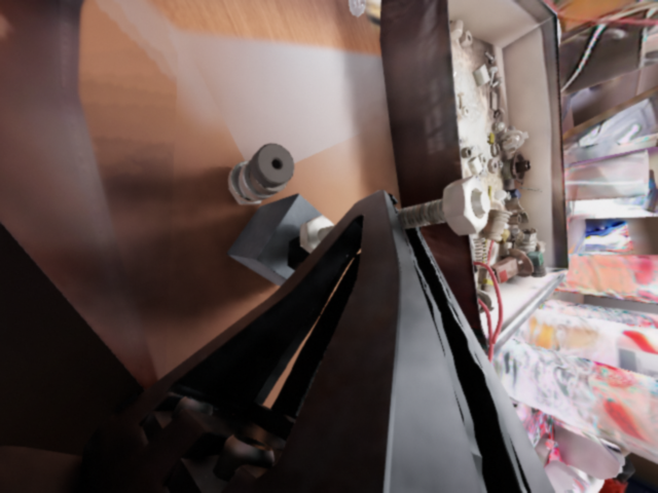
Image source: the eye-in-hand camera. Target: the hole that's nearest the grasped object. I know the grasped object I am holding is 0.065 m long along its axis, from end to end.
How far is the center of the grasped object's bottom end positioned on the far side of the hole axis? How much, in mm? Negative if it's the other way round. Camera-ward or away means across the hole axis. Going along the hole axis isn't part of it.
-1

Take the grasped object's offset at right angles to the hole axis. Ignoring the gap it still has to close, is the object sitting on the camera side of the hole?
Yes

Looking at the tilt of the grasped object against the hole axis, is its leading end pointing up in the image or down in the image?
down

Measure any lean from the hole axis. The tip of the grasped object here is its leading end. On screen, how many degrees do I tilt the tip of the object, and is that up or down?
6°, up

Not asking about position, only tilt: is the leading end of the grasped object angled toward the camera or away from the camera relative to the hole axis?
toward

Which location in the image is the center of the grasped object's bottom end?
(314, 237)

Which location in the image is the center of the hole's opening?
(306, 254)

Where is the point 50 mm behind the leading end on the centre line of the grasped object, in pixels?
(420, 215)

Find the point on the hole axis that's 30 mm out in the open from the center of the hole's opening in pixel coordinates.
(348, 257)

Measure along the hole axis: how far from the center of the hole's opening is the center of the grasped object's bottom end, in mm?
8 mm

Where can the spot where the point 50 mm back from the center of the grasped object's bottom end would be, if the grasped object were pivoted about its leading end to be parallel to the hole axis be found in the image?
(416, 234)

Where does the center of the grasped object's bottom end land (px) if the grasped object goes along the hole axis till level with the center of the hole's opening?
(305, 237)
